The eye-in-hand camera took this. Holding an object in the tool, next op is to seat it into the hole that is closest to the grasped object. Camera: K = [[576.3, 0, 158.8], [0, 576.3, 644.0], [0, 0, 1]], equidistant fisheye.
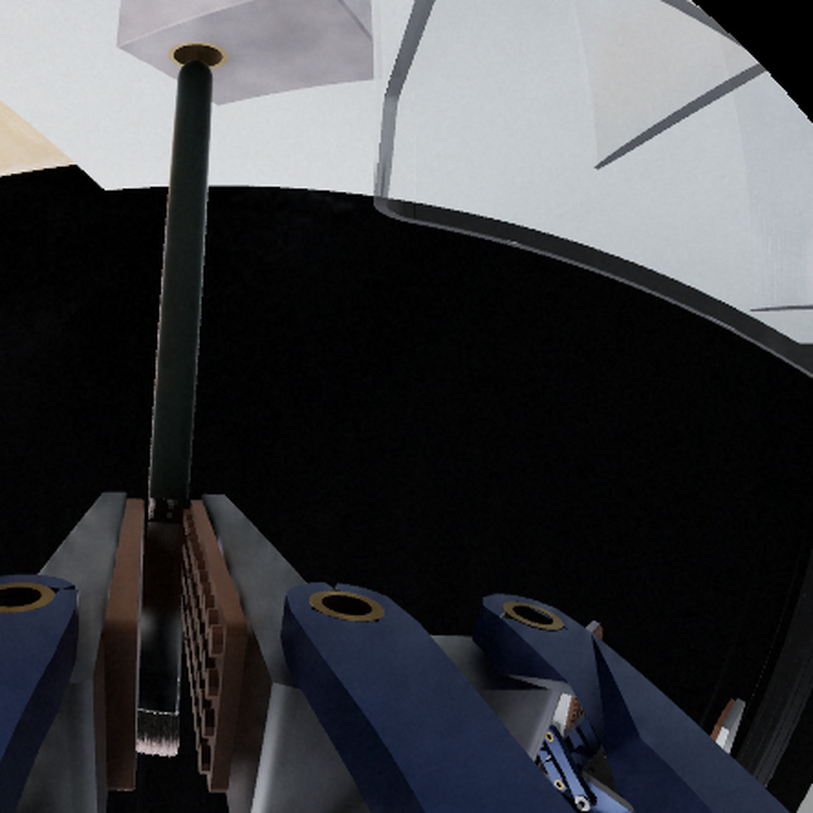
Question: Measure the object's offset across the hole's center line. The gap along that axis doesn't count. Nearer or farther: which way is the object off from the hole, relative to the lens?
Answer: Farther
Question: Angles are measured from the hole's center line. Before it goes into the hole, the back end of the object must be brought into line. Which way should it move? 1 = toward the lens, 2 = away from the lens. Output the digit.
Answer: 2
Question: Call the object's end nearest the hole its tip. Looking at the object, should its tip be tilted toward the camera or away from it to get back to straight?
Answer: toward
